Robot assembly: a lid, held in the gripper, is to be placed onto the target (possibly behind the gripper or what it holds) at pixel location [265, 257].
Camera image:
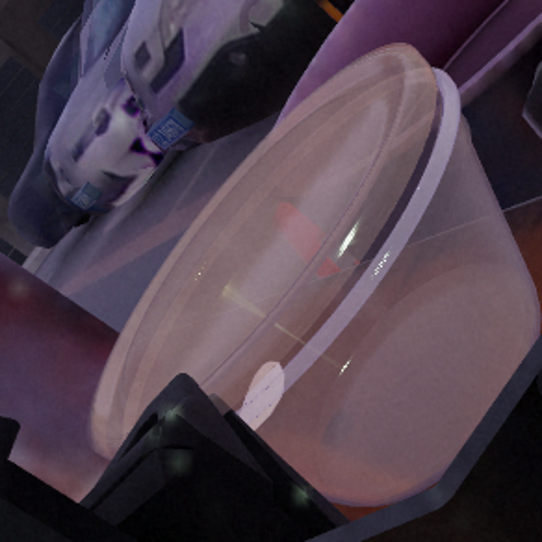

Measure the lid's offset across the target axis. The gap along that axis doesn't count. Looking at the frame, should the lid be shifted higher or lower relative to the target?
Higher
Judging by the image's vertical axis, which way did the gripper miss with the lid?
Down
